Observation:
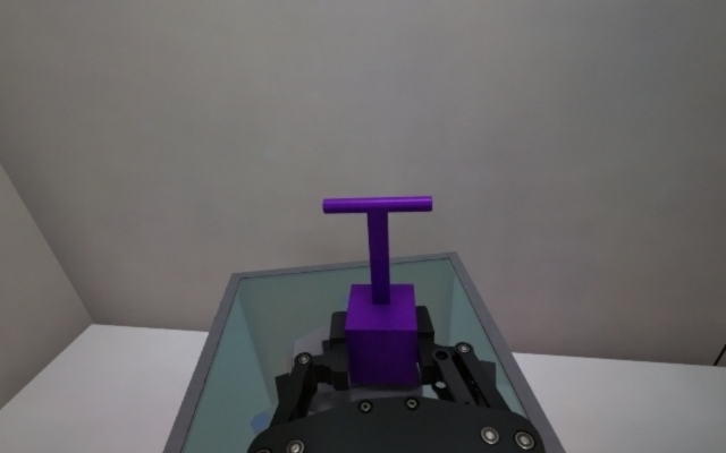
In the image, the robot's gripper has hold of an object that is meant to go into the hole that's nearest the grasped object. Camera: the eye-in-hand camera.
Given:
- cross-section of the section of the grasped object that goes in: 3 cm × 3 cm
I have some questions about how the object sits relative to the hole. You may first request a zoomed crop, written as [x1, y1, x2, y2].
[220, 100, 550, 430]
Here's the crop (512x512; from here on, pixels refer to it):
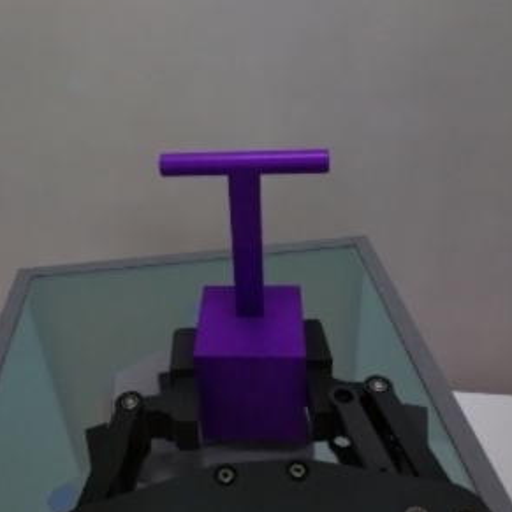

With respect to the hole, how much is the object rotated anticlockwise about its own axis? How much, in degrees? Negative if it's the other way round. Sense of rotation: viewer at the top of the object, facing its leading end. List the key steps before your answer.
Across its leading end, its midline runs from (207, 399) to (301, 400)
Matched to the hole, that would run from (207, 405) to (300, 394)
So it's rolled about 10° clockwise
=> -10

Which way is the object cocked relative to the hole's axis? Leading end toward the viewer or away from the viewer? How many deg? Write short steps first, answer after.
If it were straight, the object would be seen about 40° from end-on
It's seen about 41° from end-on
Its top leans 41 - 40 = 1° away from the viewer, so its leading end points toward the viewer
=> 1° toward

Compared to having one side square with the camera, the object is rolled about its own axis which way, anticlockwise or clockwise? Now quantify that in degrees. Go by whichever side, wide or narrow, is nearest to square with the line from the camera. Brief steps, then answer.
Across its leading end, its midline runs from (207, 399) to (301, 400)
Square to the camera, that would run from (206, 401) to (301, 398)
So it's rolled about 3° clockwise
=> 3° clockwise

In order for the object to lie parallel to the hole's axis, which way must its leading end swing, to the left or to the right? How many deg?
0°

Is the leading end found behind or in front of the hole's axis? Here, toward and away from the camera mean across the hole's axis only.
in front

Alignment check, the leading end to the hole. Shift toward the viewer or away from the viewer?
away

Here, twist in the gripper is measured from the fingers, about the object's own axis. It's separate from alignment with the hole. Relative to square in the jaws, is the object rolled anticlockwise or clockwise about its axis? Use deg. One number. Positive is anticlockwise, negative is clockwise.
-6

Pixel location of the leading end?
(254, 399)

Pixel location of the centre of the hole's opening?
(206, 404)

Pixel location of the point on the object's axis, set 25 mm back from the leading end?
(251, 340)

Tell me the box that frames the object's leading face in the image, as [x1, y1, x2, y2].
[202, 364, 304, 441]

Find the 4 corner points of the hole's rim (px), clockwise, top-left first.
(157, 372), (248, 361), (263, 440), (157, 453)

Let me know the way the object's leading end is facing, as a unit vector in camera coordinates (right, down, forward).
[0.06, 0.87, 0.49]

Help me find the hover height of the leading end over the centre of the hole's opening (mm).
4.6

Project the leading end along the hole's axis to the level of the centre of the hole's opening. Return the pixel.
(254, 409)
